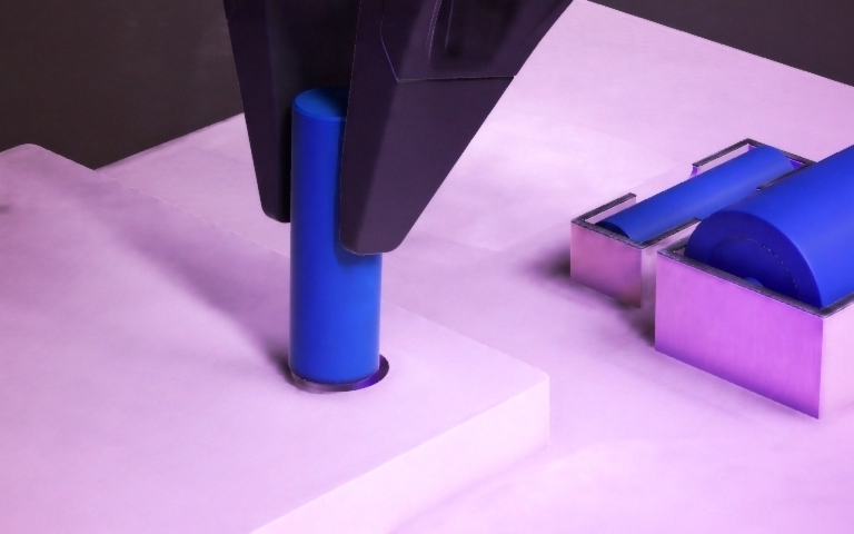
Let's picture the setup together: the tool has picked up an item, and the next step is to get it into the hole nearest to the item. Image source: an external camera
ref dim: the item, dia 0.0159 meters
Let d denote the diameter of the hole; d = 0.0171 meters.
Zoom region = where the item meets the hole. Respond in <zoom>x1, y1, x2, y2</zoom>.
<zoom>110, 14, 630, 534</zoom>
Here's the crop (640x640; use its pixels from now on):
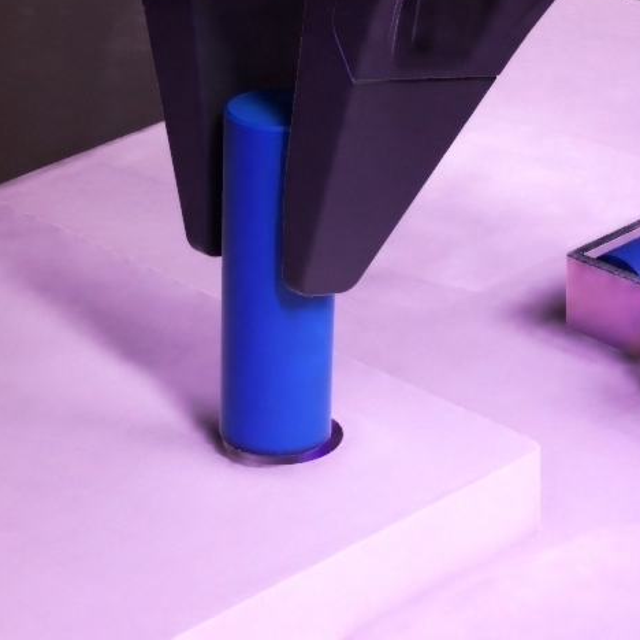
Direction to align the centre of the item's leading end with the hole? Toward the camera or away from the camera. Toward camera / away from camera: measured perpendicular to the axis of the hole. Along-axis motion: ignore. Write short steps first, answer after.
Leading end at [275, 434], hole at [282, 434]
Gap along the axis ≈ 1.8 mm
Pushed straight in, it lands at [275, 445]
Its miss has a component of 10.7 px toward the camera
Scale that way ≈ 3.34 px/mm
Offset = 10.7 / 3.34 = 3.2 mm
Answer: away
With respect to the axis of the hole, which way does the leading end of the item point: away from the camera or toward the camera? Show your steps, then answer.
If it were straight, the item would be seen about 62° from end-on
It's seen about 64° from end-on
Its top leans 64 - 62 = 2° away from the camera, so its leading end points toward the camera
Answer: toward
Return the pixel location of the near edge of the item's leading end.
[276, 459]
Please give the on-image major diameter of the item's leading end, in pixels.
112
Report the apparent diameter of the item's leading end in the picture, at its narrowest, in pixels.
49
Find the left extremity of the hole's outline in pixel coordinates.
[221, 437]
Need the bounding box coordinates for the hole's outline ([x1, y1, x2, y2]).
[222, 406, 342, 464]
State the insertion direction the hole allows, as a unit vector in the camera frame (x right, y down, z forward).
[0.02, 0.90, 0.44]
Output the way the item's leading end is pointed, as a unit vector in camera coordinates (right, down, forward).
[-0.03, 0.91, 0.40]
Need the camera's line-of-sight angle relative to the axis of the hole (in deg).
62
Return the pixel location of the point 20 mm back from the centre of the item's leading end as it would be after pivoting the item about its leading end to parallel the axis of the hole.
[270, 308]
